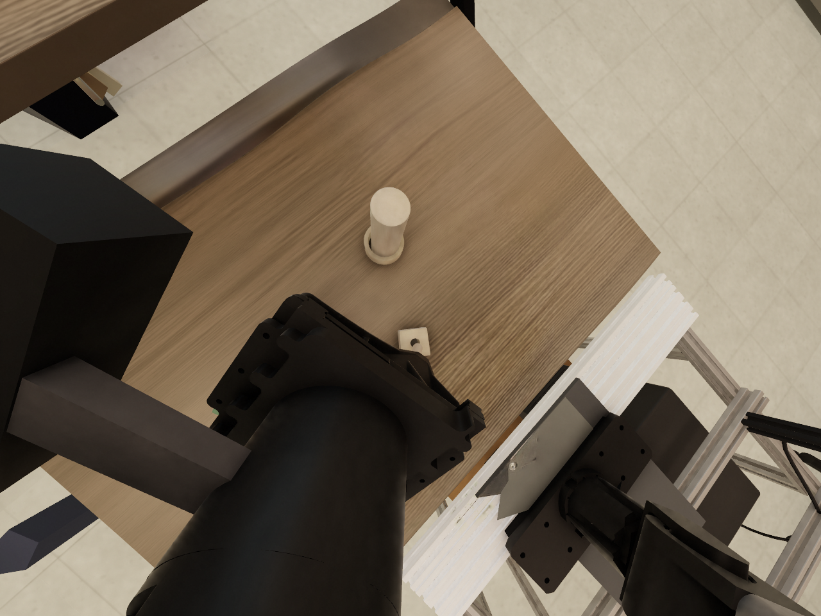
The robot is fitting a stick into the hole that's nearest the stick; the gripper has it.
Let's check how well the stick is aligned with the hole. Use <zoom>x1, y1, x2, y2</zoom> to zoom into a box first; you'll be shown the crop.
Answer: <zoom>360, 290, 460, 390</zoom>
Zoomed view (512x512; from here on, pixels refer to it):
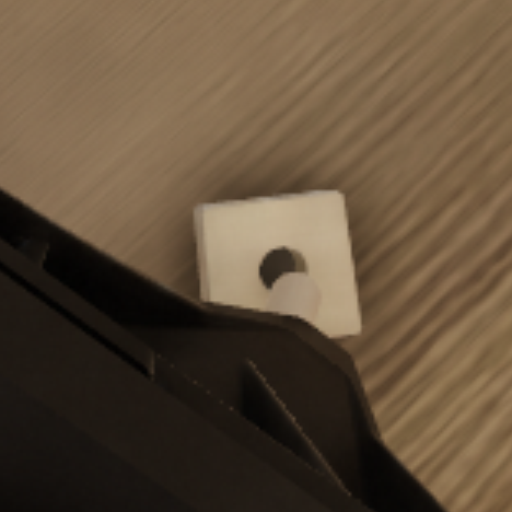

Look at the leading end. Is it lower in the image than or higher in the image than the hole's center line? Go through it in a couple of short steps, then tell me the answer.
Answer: Leading end at (296, 294), hole at (283, 270)
Gap along the axis ≈ 26.3 mm
Pushed straight in, it lands at (272, 282)
Its miss has a component of 10.9 px down in the image
Scale that way ≈ 5.06 px/mm
Offset = 10.9 / 5.06 = 2.2 mm
Final answer: Lower

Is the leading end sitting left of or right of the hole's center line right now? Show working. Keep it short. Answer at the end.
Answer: Leading end at (296, 294), hole at (283, 270)
Gap along the axis ≈ 26.3 mm
Pushed straight in, it lands at (272, 282)
Its miss has a component of 11.1 px left
Scale that way ≈ 4.95 px/mm
Offset = 11.1 / 4.95 = 2.2 mm
Final answer: Left

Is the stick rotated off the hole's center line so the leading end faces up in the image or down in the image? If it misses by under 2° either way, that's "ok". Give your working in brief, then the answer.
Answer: Leading end at (296, 294)
10 mm back along its center line: (288, 318)
If it were straight, that would be at (307, 300)
The difference has a component of 18.5 px down in the image
At about 5.93 px/mm, that's 18.5 / 5.93 = 3.1 mm
Its tail end leans asin(3.1 / 10) = 18° that way, so its leading end points up in the image
Final answer: Up

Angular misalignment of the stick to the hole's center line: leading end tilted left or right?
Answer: Right

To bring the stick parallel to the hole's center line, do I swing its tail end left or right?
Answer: Right
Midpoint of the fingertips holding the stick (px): (297, 361)
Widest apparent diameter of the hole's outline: 48 px
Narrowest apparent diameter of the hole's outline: 46 px
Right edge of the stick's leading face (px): (321, 297)
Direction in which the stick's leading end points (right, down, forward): [0.16, -0.25, 0.95]
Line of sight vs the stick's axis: 25°
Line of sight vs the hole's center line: 11°
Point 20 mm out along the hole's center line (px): (302, 279)
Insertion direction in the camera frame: [-0.15, 0.07, 0.99]
